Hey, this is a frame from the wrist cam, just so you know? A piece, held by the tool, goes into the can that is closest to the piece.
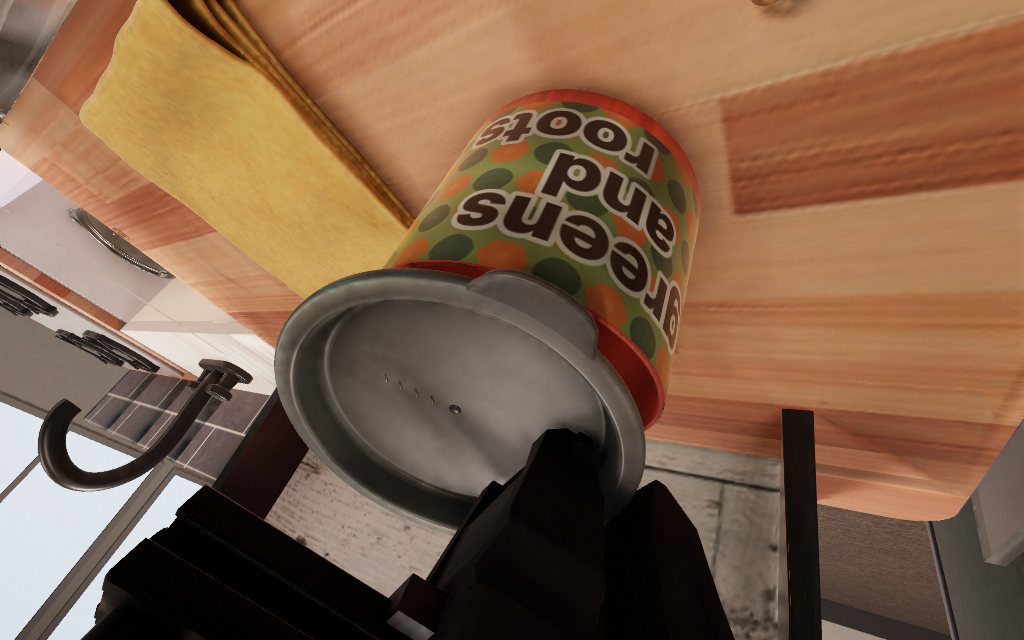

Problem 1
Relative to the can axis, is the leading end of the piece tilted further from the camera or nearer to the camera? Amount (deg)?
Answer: further, 21 degrees
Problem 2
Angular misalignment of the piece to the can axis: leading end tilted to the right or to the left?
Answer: left
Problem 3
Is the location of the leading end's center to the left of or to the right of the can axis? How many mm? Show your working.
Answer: Leading end at [460, 412], can at [505, 370]
Gap along the axis ≈ 13.0 mm
Pushed straight in, it lands at [486, 355]
Its miss has a component of 22.9 px to the left
Scale that way ≈ 4.86 px/mm
Offset = 22.9 / 4.86 = 4.7 mm
Final answer: left, 4.7 mm
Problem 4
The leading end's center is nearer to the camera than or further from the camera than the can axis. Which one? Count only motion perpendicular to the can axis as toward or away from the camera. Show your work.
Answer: Leading end at [460, 412], can at [505, 370]
Gap along the axis ≈ 13.0 mm
Pushed straight in, it lands at [486, 355]
Its miss has a component of 5.8 px nearer to the camera
Scale that way ≈ 2.08 px/mm
Offset = 5.8 / 2.08 = 2.8 mm
Final answer: nearer
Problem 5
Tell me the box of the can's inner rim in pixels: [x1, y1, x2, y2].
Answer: [371, 266, 659, 439]
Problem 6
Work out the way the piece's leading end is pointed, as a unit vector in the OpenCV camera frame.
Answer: [0.23, -0.57, 0.79]
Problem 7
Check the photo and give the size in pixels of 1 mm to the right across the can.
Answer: 4.8
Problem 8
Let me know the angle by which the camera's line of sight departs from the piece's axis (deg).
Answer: 51 degrees
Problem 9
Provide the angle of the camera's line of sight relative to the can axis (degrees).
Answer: 65 degrees
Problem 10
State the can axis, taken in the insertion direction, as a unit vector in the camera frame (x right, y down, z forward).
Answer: [0.35, -0.78, 0.52]
